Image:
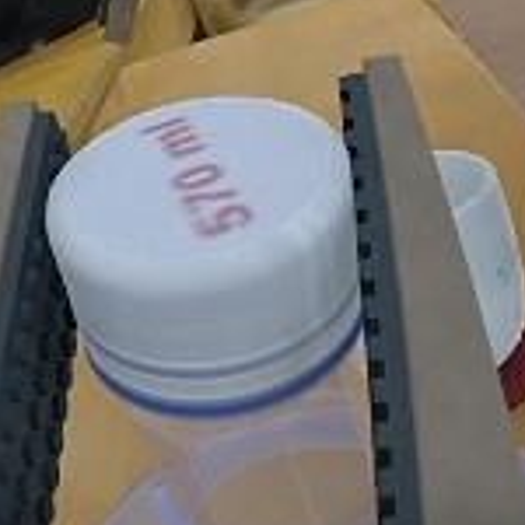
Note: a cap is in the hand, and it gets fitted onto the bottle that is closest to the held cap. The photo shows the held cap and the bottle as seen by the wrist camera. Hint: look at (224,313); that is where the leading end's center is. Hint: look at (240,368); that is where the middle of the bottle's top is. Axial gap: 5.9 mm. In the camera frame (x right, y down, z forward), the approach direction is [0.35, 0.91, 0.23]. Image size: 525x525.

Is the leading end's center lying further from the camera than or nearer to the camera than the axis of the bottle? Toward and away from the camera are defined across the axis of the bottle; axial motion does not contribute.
further

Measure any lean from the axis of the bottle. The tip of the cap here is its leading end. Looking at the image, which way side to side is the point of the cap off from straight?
Left

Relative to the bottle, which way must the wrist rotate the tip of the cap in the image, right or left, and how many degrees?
Right, 6.2 degrees

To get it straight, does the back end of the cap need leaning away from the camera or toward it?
Away from the camera

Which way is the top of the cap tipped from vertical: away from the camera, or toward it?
toward

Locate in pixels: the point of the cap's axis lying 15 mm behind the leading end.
(203,214)

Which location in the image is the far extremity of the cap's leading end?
(196,230)

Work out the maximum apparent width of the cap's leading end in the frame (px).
286

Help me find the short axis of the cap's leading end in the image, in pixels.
195

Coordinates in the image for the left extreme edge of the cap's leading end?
(85,350)

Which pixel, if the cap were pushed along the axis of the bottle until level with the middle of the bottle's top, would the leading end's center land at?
(238,352)

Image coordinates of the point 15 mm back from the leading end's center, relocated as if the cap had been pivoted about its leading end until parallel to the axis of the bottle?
(183,203)
